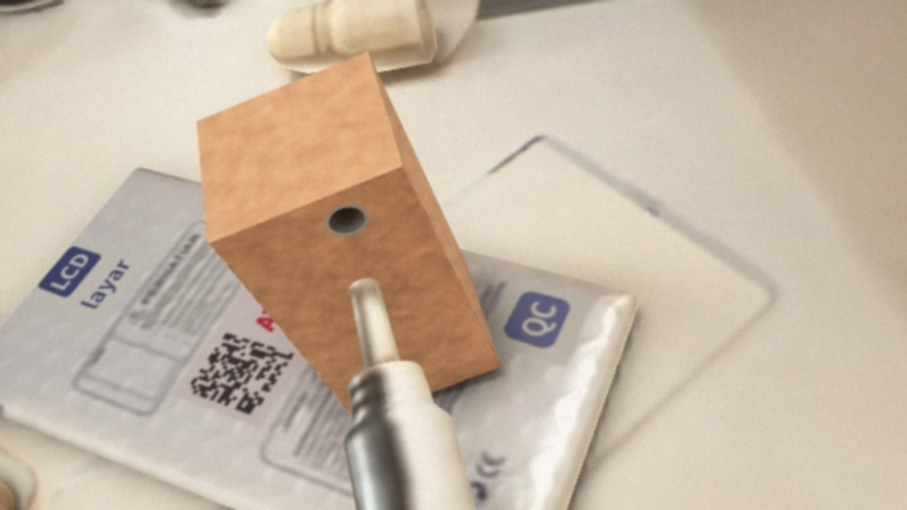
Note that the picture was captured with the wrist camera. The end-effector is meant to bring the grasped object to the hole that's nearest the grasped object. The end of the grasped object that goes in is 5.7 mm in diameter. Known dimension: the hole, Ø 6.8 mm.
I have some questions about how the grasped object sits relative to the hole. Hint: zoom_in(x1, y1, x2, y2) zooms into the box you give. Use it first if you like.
zoom_in(170, 90, 510, 430)
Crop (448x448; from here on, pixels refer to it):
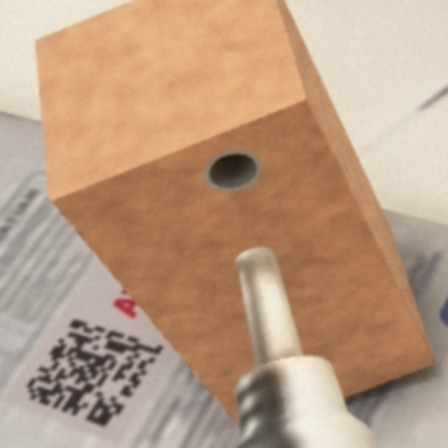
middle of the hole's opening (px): (233, 171)
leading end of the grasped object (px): (255, 257)
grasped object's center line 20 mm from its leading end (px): (288, 401)
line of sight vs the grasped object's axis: 61.2 degrees
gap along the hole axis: 20 mm
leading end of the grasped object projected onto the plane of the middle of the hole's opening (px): (229, 149)

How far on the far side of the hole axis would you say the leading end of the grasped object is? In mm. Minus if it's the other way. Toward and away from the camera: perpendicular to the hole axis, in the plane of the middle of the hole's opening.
-4

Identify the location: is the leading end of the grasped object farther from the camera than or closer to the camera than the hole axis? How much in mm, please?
closer, 4 mm

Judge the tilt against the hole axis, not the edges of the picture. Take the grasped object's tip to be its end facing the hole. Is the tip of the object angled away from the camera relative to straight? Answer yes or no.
no
